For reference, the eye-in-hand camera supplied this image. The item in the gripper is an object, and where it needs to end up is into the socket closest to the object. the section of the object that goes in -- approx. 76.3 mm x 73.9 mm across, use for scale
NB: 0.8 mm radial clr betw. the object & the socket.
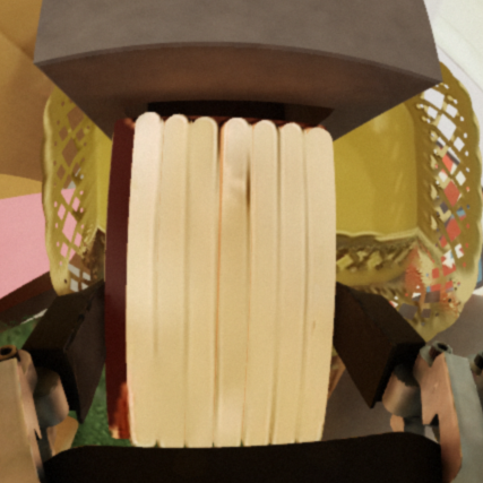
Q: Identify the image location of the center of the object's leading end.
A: [216, 152]

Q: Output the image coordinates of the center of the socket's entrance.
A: [223, 129]

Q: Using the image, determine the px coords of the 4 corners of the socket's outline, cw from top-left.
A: [119, 105], [337, 109], [286, 150], [148, 151]

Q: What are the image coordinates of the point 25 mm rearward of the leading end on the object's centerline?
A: [216, 208]

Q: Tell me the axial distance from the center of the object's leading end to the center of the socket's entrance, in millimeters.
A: 13 mm

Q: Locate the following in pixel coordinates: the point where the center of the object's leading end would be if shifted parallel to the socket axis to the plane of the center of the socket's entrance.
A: [215, 125]

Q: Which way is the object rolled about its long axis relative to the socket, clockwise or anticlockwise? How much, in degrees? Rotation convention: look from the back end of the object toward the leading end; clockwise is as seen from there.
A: Clockwise, 0.9°

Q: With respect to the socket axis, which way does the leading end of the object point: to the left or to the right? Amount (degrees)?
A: Right, 1.3°

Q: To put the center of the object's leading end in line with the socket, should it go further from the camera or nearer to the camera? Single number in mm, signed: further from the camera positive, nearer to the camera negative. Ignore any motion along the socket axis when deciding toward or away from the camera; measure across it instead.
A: 8

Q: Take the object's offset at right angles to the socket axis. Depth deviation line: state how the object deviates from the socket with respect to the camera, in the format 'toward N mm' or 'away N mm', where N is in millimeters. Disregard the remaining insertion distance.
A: toward 8 mm

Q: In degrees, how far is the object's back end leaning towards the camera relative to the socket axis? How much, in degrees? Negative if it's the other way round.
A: 9.3

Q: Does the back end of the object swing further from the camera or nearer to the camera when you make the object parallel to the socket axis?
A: Further
